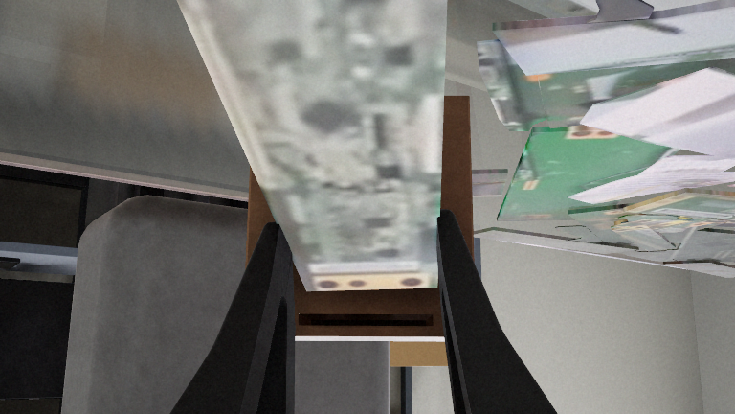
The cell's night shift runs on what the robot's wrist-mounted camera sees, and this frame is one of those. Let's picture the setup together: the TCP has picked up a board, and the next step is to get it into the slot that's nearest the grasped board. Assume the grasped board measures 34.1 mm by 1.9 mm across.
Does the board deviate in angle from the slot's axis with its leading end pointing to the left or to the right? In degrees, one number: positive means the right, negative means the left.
3
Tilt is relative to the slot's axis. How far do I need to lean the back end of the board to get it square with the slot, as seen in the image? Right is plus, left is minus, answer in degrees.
3°
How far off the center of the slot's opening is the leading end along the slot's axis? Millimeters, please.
Unclear from nearly end-on: roughly 0 to 9 mm. A side view would help.
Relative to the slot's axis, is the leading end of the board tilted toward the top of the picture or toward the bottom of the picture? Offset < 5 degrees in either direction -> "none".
Down
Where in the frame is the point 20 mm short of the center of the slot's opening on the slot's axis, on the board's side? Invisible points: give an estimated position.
[363, 315]
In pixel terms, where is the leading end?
[371, 286]
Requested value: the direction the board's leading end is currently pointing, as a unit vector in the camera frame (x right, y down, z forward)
[0.08, 0.47, 0.88]
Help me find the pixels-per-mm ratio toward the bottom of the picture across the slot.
3.9
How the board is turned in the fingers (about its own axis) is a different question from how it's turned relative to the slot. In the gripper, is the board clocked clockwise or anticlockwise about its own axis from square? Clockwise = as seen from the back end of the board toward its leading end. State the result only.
Clockwise
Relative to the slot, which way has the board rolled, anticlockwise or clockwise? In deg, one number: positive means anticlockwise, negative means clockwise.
1
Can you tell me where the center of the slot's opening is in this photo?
[365, 319]
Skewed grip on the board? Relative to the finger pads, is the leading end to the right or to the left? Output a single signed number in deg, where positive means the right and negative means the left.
0
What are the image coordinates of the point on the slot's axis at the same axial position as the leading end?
[365, 319]
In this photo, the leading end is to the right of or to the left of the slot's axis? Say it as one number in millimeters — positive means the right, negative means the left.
1.7
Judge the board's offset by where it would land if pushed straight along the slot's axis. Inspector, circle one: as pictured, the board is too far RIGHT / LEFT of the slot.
Right
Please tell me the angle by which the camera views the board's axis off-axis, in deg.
22
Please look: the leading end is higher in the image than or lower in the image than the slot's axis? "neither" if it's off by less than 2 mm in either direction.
Higher
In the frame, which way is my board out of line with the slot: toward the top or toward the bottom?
top
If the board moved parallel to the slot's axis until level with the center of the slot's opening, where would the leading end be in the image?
[371, 287]
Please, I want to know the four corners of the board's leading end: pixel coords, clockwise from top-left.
[306, 284], [437, 281], [437, 288], [306, 291]
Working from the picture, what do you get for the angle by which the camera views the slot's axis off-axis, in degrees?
3
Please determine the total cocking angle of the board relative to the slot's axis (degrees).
16
